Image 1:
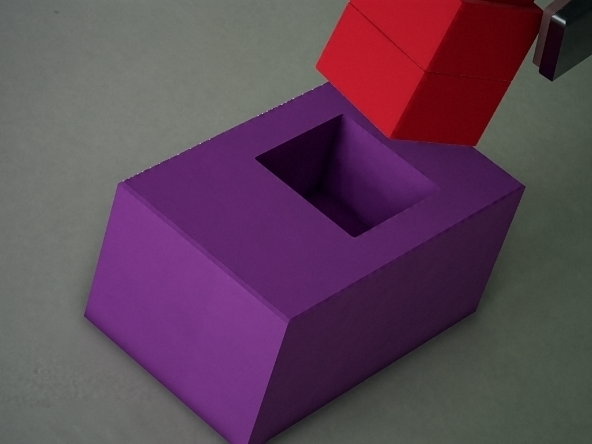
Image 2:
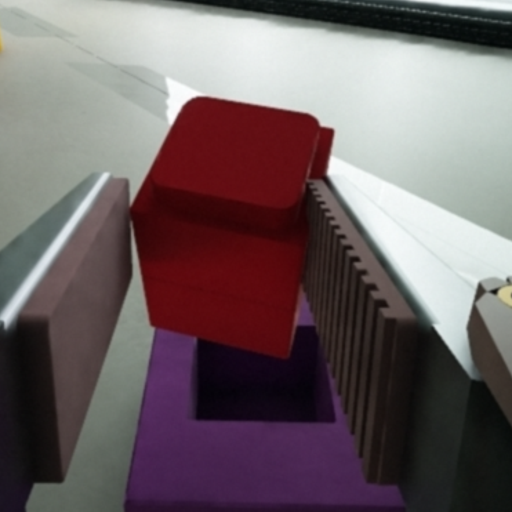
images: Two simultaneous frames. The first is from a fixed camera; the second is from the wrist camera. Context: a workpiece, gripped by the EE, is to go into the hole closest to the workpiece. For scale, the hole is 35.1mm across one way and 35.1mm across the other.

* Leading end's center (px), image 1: [395, 107]
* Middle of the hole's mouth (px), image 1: [348, 173]
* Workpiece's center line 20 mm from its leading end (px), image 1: [432, 38]
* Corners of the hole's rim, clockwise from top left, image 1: [253, 157], [343, 113], [441, 189], [354, 238]
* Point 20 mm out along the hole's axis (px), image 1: [368, 113]
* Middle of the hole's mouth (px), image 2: [259, 368]
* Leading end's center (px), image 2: [235, 286]
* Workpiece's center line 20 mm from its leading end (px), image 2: [236, 230]
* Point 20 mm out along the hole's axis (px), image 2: [261, 307]
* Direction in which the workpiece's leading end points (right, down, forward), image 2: [0.01, 0.64, 0.77]
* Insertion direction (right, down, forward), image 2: [0.01, 0.85, 0.53]
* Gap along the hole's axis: 27 mm
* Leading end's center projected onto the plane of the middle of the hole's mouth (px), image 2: [234, 369]
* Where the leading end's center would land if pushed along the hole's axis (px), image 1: [367, 187]
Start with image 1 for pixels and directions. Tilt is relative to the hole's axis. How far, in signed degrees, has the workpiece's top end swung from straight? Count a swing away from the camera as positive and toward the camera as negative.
+16°
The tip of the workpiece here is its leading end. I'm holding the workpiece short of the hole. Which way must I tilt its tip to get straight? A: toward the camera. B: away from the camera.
B
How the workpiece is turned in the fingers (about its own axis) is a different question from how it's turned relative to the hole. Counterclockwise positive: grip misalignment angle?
-16°
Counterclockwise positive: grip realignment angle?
+16°
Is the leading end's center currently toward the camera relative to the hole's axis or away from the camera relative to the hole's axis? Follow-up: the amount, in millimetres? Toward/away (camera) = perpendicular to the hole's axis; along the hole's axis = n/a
Toward, 3 mm
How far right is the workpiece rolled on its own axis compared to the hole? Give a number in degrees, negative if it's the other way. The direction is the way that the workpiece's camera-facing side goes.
-14
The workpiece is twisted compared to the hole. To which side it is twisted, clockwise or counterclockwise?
Clockwise
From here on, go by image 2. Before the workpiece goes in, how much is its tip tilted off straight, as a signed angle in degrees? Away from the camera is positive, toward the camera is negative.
+18°
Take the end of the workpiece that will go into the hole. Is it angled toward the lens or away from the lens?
Away from the lens
